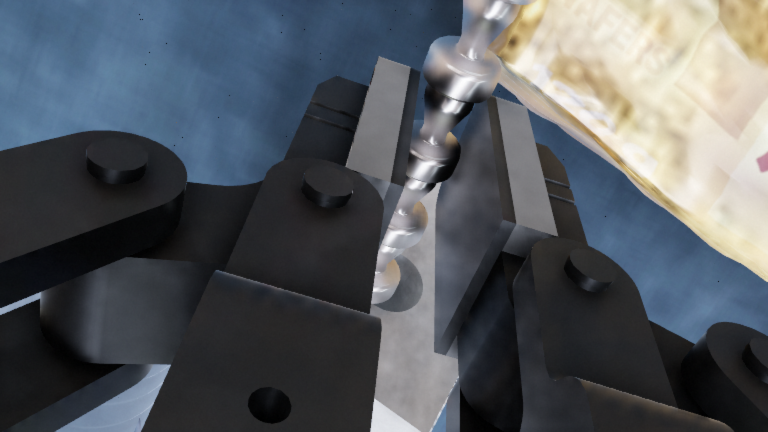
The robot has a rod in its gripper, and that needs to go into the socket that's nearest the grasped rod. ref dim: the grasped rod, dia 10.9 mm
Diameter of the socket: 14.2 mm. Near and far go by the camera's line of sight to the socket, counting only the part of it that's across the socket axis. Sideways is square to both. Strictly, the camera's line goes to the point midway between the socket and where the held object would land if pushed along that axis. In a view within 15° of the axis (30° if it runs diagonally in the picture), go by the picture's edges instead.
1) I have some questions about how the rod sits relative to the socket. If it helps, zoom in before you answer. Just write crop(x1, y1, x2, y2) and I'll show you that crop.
crop(230, 120, 510, 400)
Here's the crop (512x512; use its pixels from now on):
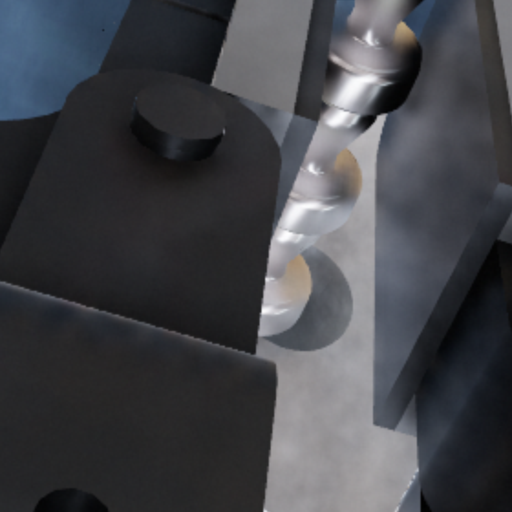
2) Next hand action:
Swing the rod's tail end 6.3° right and 7.0° toward the camera, pivoting on its leading end. Move the rod 3.5 mm right and 5.5 mm away from the camera. Then slide it straight in.
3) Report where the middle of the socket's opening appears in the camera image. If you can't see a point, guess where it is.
(292, 292)
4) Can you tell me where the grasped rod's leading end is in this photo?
(251, 297)
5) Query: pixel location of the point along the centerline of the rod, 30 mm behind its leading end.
(343, 88)
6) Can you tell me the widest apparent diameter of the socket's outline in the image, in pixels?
130 px
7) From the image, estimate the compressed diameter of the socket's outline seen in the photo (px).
104 px
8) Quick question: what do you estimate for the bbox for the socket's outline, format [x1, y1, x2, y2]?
[231, 237, 352, 351]
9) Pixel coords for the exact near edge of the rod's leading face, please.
(227, 329)
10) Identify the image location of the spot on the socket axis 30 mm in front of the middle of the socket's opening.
(404, 132)
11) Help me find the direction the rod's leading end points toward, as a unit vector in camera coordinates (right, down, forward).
[-0.29, 0.69, 0.66]
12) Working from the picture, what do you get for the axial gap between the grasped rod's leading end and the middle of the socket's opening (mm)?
2.6 mm
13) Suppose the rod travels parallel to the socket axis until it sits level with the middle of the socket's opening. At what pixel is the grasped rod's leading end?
(243, 309)
